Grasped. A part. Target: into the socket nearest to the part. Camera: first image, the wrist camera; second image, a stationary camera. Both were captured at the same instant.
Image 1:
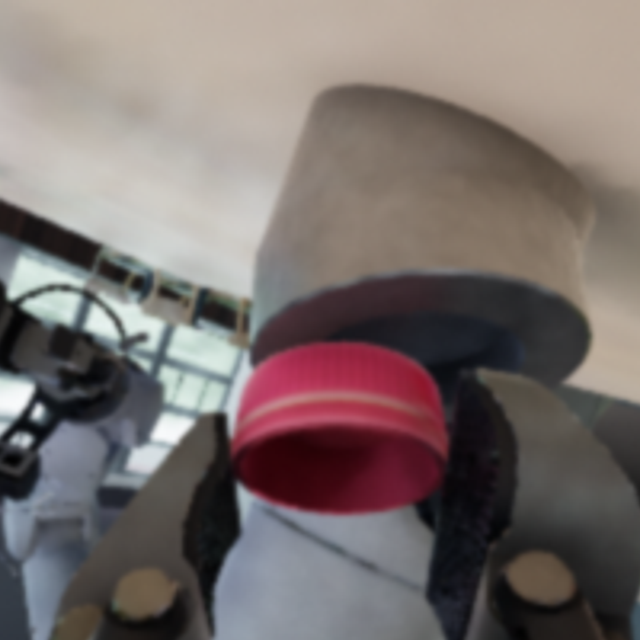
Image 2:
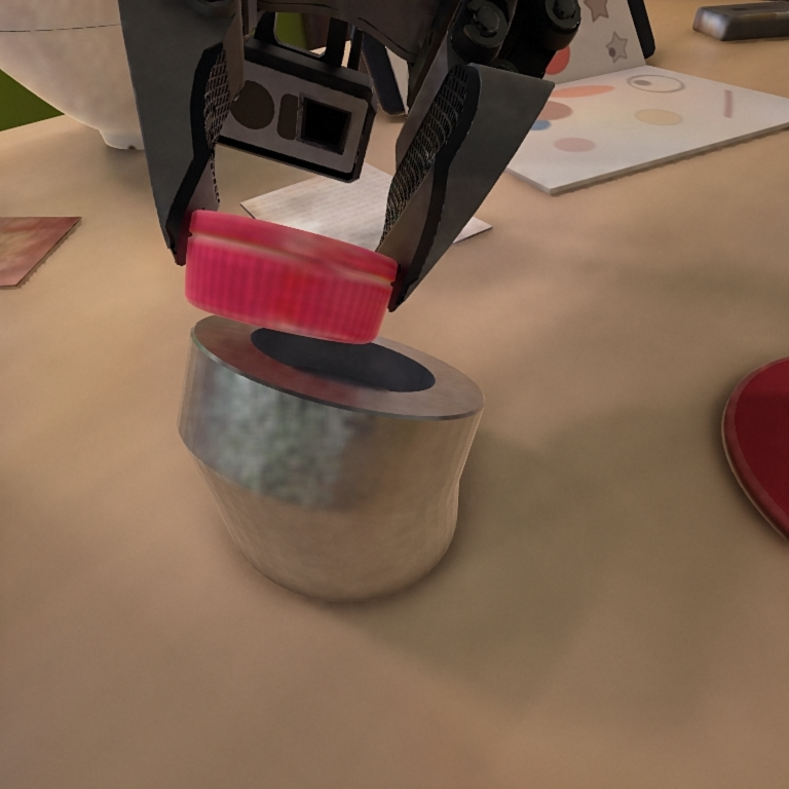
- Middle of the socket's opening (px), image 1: [414, 366]
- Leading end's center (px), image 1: [339, 396]
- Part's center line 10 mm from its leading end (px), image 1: [339, 439]
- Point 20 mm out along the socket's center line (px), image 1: [418, 462]
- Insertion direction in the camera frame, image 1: [0.02, -0.94, 0.35]
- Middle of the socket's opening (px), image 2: [345, 355]
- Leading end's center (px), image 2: [283, 323]
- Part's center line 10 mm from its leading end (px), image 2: [292, 276]
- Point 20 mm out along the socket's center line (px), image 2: [367, 267]
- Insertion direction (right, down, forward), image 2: [-0.26, 0.92, 0.30]
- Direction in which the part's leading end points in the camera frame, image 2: [-0.23, 0.96, 0.16]
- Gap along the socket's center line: 4.8 mm
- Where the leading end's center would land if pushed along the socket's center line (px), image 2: [278, 345]
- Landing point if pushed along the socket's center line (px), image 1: [339, 374]
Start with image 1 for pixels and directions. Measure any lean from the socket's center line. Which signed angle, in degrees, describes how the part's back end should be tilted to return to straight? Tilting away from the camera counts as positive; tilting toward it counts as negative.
+8.2°
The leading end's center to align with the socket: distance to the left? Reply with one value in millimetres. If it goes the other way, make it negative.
-15.0
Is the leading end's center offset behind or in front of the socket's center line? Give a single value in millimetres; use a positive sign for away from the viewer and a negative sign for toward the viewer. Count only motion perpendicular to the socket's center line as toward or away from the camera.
2.7
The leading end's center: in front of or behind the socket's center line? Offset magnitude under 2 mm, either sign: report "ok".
Behind
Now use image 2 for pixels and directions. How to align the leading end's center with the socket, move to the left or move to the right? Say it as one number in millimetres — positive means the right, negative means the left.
14.5
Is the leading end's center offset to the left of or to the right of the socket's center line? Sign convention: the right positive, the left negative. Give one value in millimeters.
-14.5
